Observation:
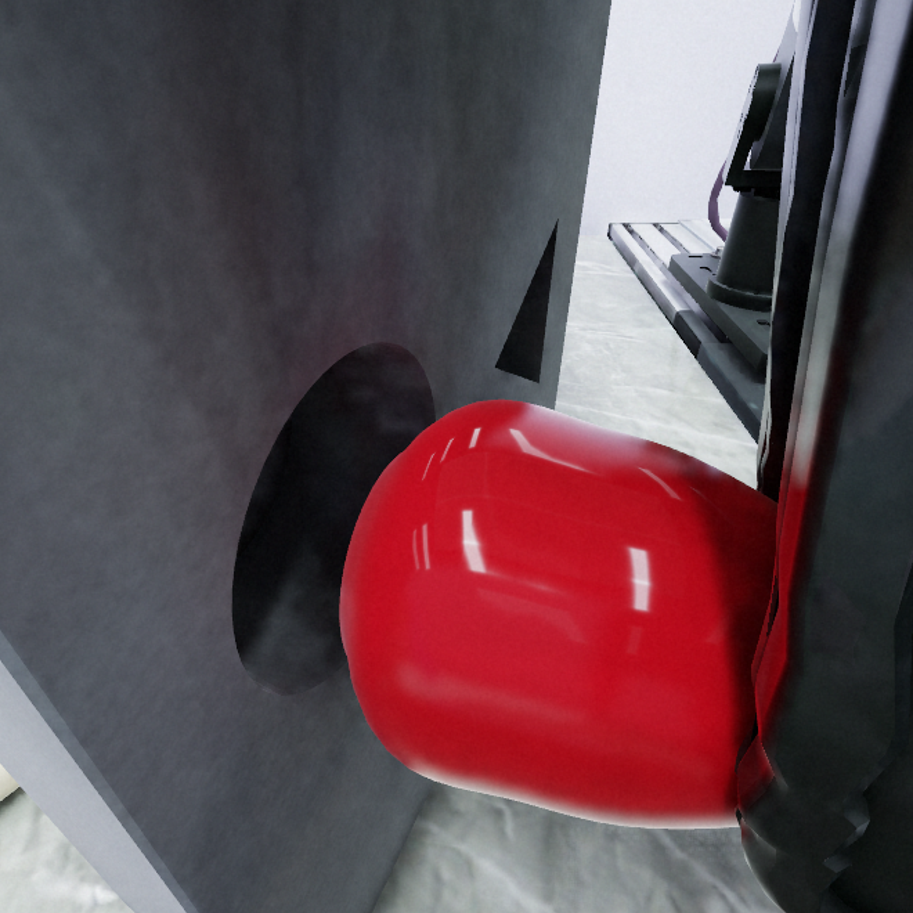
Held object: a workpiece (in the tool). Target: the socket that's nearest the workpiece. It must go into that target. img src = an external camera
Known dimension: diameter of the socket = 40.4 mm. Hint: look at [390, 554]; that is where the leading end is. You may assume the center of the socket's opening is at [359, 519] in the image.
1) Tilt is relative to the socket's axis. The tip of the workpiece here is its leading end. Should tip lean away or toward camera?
toward
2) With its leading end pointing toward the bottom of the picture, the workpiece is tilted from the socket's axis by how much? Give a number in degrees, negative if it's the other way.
+4
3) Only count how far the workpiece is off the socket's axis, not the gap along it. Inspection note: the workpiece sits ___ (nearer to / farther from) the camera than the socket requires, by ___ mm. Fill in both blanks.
Farther from, 1.6 mm
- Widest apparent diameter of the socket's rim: 371 px
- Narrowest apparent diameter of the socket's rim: 170 px
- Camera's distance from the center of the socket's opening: 6.4 cm
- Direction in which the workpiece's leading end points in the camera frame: [-0.87, -0.16, 0.47]
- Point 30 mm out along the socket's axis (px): [639, 619]
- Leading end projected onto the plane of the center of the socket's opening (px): [357, 541]
